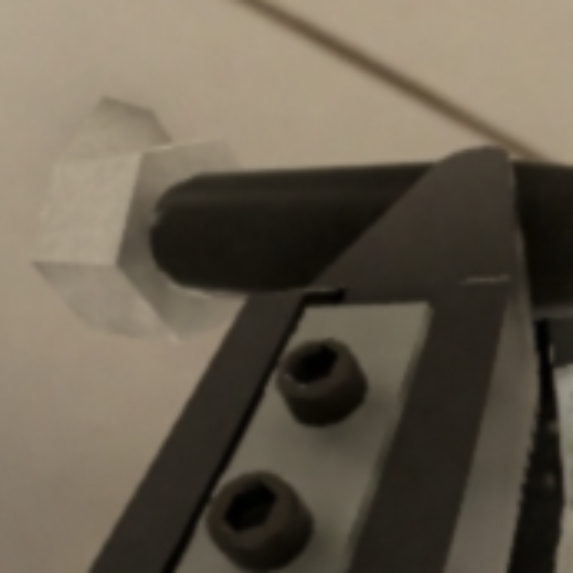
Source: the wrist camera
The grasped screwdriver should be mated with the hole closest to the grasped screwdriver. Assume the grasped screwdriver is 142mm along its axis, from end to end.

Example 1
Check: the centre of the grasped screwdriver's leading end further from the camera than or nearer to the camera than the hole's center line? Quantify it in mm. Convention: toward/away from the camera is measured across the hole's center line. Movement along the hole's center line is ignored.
9.0 mm nearer
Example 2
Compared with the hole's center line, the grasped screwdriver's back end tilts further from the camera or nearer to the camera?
Further
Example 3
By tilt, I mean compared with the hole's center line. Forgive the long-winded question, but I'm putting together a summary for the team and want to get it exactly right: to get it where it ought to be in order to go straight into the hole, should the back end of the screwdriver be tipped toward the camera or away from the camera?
Toward
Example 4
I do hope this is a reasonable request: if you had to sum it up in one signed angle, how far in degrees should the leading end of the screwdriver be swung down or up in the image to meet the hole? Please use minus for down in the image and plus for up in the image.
-3°
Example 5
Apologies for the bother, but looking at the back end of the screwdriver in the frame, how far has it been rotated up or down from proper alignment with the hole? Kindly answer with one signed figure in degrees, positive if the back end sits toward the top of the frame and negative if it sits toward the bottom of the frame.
-3°
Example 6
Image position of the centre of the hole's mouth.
(202, 237)
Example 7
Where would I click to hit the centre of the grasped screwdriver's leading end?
(182, 233)
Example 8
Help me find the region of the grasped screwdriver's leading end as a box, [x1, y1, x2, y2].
[142, 179, 218, 287]
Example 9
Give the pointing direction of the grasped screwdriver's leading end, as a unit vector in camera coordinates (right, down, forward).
[-0.82, 0.07, 0.57]
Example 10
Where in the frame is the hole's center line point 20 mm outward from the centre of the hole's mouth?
(292, 234)
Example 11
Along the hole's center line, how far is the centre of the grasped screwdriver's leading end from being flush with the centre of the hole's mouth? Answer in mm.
5.8 mm
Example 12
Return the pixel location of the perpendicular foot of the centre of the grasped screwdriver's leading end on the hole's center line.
(226, 236)
